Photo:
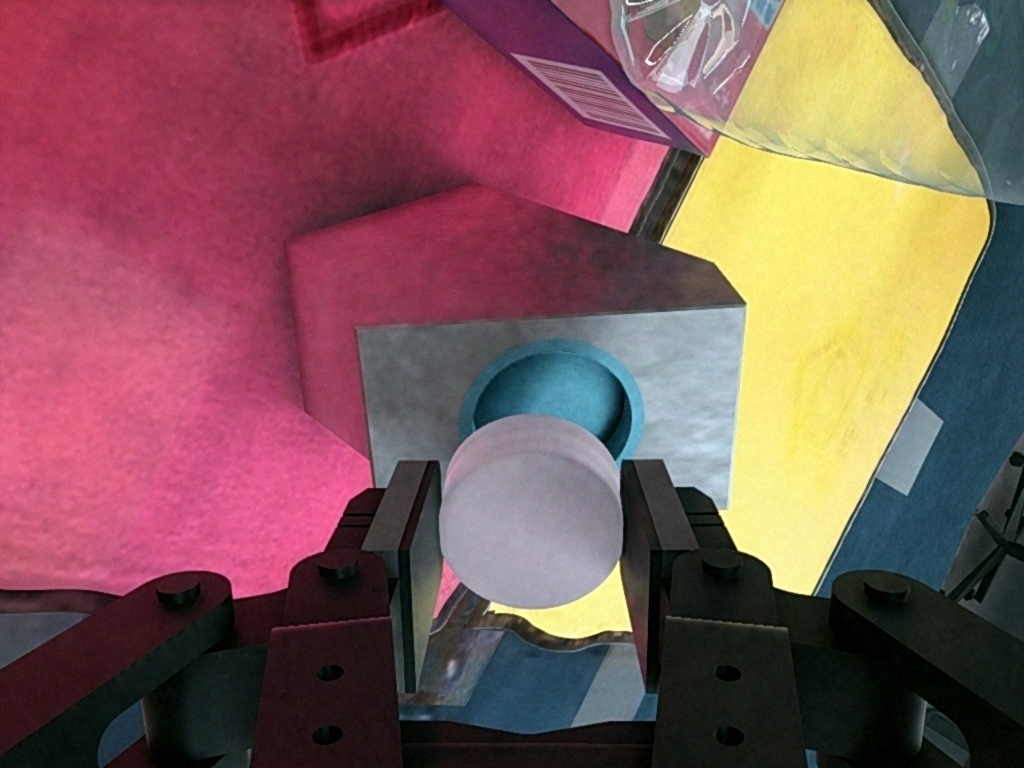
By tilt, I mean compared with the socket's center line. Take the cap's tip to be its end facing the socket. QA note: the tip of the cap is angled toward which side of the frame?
Right

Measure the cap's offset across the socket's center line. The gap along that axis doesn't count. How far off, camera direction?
2.0 mm too close to the camera.

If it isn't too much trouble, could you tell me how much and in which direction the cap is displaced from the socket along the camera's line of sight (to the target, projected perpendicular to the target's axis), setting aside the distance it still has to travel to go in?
2.0 mm toward the camera

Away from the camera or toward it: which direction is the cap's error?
Toward the camera.

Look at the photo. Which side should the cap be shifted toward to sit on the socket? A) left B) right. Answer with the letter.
B

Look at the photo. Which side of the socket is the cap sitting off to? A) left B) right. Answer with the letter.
A
